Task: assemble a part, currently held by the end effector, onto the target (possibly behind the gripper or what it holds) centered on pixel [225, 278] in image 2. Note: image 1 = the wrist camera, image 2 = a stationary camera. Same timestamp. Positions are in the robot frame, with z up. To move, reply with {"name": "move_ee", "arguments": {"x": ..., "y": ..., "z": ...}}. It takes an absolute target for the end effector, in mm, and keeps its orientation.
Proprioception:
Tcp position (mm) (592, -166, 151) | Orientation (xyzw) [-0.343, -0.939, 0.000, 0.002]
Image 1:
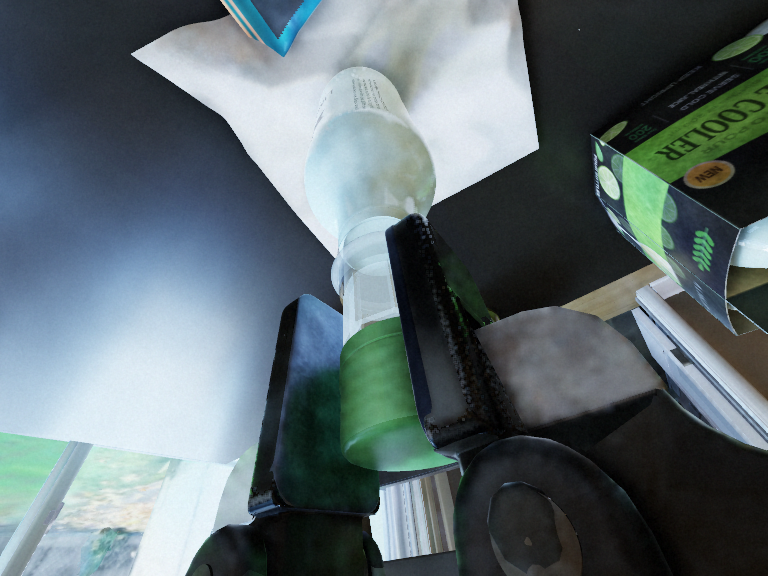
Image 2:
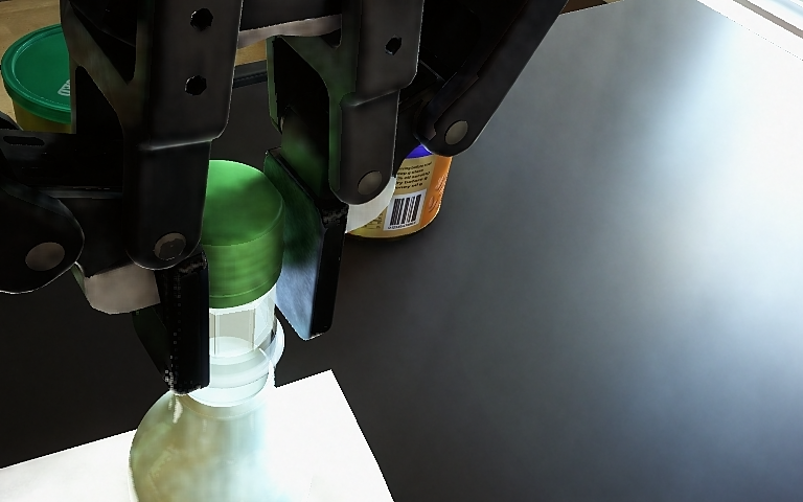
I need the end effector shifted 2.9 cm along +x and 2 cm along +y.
{"name": "move_ee", "arguments": {"x": 621, "y": -146, "z": 151}}

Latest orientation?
[-0.343, -0.939, 0.000, 0.002]
